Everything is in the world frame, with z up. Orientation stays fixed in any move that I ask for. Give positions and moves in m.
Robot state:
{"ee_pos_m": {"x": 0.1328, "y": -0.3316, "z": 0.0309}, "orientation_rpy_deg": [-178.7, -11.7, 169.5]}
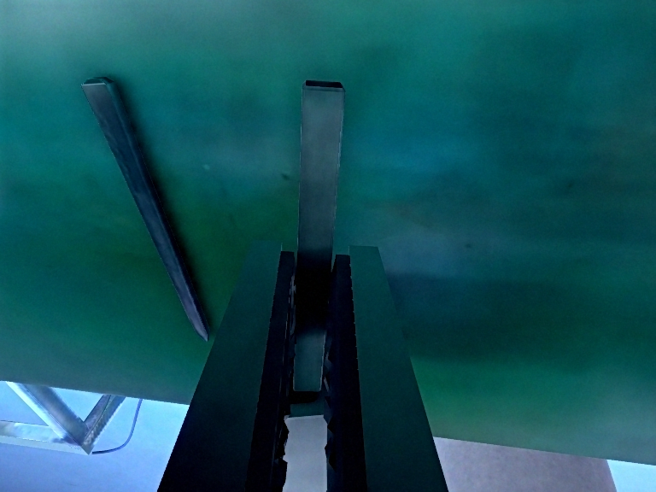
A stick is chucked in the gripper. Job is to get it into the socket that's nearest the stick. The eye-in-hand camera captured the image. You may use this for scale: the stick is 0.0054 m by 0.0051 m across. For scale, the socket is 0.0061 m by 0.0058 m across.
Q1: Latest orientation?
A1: [-178.7, -11.7, 169.5]

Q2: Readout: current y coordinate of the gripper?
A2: -0.3316 m
